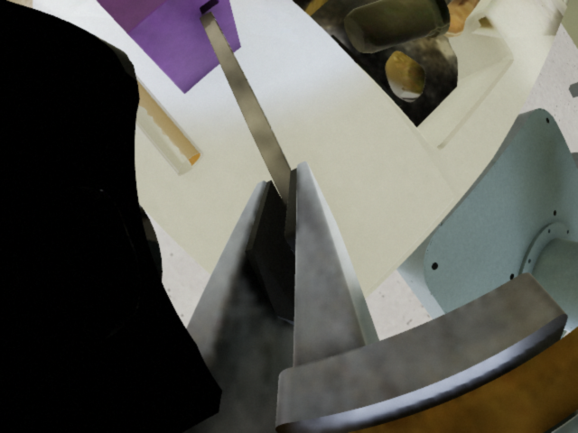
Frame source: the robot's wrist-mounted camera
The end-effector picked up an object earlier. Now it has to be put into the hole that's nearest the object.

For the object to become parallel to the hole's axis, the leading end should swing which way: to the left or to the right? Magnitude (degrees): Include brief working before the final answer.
Leading end at (205, 15)
50 mm back along its center line: (248, 104)
If it were straight, that would be at (280, 83)
The difference has a component of 36.5 px to the left
At about 2.47 px/mm, that's 36.5 / 2.47 = 14.8 mm
Its tail end leans asin(14.8 / 50) = 17° that way, so its leading end points to the right
=> left, 17 degrees

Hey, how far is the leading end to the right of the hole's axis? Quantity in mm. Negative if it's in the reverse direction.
-4.8

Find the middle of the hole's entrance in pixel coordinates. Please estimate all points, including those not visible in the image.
(209, 5)

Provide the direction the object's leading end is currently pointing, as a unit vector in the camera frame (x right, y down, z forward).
[-0.42, -0.90, -0.11]

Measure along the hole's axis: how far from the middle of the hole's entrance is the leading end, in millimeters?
2.2 mm

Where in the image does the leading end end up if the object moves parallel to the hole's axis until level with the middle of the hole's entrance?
(203, 13)

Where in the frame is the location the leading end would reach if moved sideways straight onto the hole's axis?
(212, 7)
